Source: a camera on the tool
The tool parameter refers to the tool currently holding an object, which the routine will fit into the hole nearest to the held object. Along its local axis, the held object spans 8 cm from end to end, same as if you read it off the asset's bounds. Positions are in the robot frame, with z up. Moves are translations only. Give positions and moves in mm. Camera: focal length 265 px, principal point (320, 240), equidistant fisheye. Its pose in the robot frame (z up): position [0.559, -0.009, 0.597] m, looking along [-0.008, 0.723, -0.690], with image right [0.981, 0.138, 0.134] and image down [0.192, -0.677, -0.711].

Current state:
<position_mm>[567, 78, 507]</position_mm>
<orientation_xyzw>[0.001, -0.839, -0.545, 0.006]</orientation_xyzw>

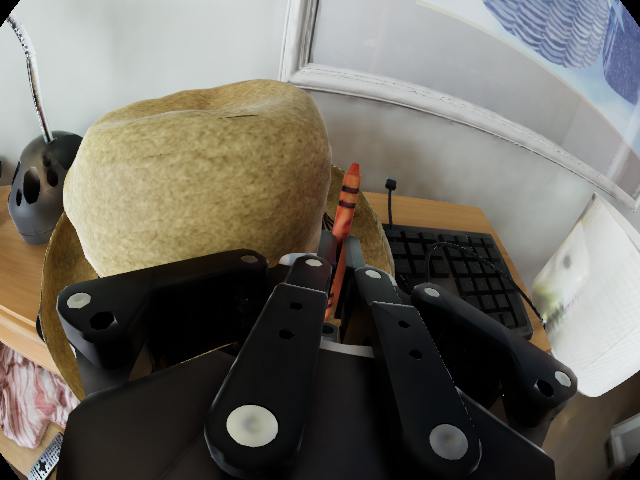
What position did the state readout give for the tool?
[567, 78, 507]
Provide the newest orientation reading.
[0.001, -0.839, -0.545, 0.006]
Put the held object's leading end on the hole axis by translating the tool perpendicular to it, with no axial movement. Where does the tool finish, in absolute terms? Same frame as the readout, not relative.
[571, 81, 505]
